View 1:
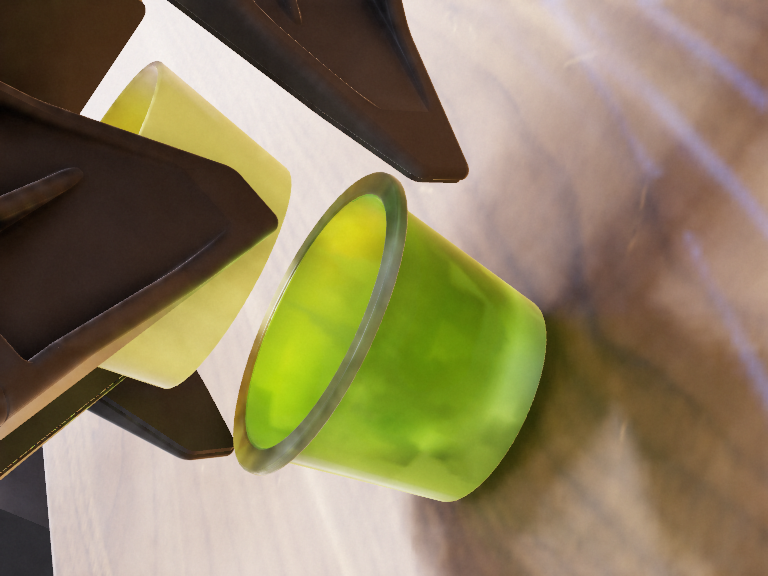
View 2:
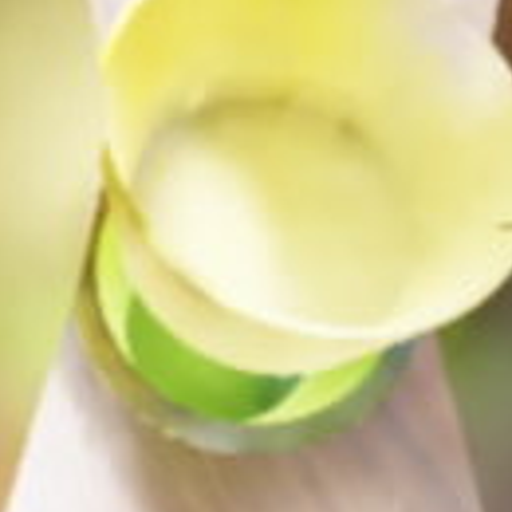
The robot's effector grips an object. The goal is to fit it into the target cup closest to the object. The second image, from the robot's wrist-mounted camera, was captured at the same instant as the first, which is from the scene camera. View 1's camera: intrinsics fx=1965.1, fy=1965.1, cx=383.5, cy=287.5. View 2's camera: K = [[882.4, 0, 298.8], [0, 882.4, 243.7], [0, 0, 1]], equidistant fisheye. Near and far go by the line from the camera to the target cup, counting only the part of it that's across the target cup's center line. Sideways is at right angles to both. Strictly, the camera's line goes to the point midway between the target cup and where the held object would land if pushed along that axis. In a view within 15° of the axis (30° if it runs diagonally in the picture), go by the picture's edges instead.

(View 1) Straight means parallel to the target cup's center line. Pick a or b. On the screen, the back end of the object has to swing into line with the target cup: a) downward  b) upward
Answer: a

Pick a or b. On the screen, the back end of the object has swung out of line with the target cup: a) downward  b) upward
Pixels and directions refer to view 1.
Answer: b

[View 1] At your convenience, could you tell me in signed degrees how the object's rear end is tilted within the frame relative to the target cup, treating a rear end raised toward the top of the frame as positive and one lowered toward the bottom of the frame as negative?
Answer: +4°
